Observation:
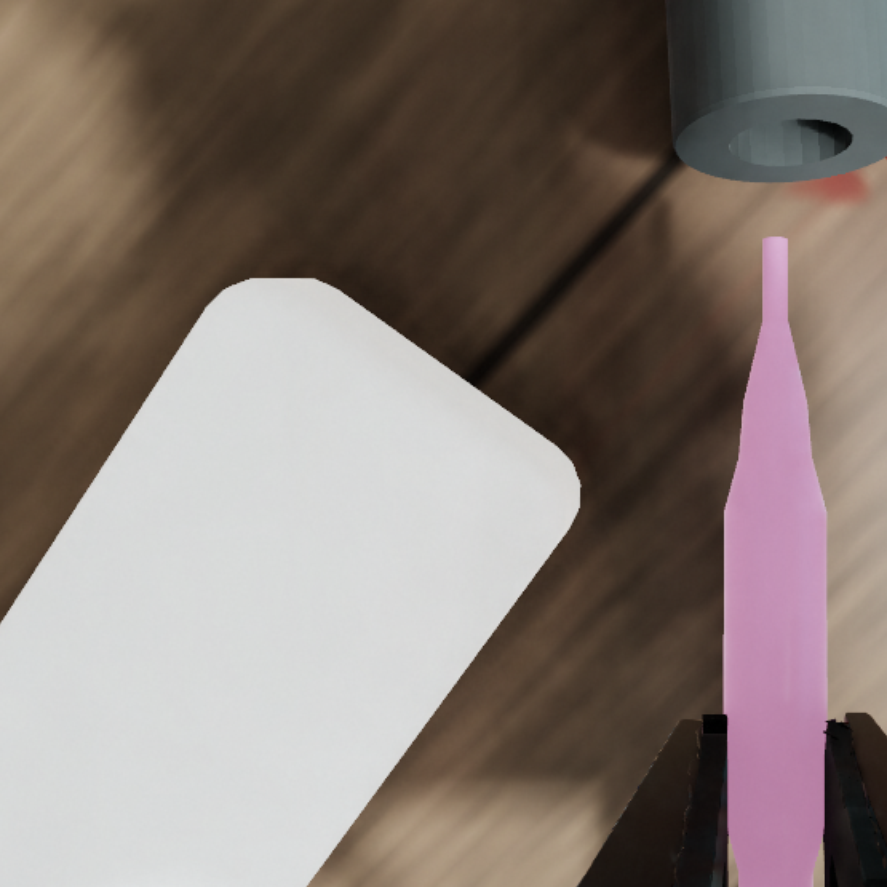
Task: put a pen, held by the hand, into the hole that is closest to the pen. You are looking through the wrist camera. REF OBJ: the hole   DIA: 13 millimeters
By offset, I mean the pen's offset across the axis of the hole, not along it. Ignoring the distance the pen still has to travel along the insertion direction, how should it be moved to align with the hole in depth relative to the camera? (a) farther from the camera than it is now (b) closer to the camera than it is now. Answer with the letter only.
b

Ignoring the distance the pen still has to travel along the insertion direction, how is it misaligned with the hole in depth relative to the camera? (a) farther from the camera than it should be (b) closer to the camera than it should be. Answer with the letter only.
a

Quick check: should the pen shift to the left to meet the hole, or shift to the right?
It should shift to the right.

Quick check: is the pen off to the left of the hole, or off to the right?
It's off to the left.

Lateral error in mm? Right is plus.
-2.3 mm

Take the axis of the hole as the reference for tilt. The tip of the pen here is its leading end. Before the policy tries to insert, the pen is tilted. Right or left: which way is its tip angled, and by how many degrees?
Right, 3 degrees
